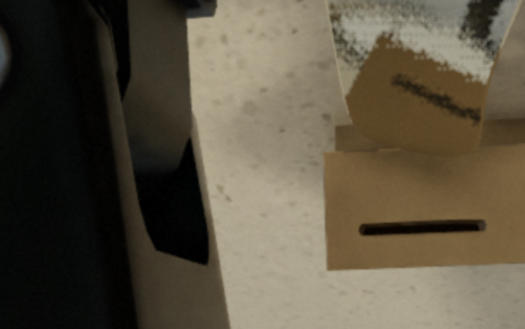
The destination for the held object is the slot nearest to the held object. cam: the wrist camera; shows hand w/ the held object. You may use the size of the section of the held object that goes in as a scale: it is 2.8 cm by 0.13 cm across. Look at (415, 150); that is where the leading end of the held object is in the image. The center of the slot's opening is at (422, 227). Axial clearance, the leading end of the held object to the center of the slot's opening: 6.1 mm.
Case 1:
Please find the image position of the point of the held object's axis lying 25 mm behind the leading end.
(413, 124)
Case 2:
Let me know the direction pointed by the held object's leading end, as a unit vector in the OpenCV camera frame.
[0.05, 0.20, 0.98]
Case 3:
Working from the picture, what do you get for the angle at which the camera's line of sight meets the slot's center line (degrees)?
2
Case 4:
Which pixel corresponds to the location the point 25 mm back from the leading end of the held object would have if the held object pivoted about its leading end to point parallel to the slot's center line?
(416, 139)
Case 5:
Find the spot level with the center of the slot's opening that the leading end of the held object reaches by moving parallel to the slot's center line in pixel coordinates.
(415, 153)
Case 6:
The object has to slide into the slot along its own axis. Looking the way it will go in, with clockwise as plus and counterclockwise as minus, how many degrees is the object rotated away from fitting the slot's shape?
+14°
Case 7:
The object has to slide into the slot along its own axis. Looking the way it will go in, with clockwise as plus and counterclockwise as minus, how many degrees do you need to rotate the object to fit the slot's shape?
-14°
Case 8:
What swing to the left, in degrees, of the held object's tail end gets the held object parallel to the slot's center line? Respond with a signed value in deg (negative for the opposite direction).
-2
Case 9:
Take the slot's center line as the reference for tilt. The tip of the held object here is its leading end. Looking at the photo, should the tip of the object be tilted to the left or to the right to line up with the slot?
To the left.
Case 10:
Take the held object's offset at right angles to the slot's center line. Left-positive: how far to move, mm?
-2 mm
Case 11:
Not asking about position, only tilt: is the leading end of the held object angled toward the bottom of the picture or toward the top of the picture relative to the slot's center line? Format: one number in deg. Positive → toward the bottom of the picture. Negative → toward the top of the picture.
7
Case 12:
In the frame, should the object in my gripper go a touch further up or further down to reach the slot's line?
down
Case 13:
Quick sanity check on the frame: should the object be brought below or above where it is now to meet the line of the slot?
Below
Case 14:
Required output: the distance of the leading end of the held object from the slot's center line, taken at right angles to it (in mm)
17
